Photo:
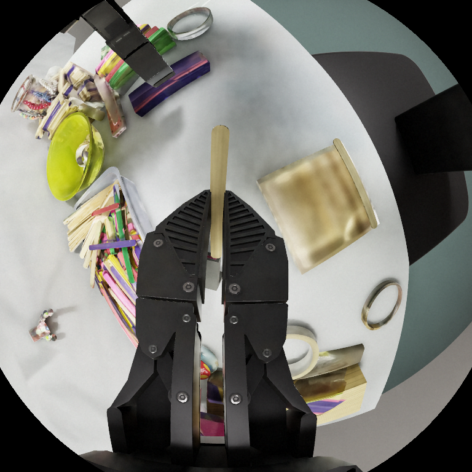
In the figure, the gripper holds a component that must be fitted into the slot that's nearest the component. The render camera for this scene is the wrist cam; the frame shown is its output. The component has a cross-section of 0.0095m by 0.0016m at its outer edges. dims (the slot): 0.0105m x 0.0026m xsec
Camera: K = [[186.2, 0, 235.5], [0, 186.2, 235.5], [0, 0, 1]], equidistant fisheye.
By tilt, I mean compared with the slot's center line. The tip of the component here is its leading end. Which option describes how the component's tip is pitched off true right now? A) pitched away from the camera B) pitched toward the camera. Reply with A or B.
A
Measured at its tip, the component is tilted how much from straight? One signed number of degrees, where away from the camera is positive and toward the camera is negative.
+4°
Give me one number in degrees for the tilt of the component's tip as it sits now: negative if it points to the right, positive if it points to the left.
-2°
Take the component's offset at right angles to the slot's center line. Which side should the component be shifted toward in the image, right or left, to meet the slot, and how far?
Left, 5.5 mm
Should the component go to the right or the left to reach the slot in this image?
The left
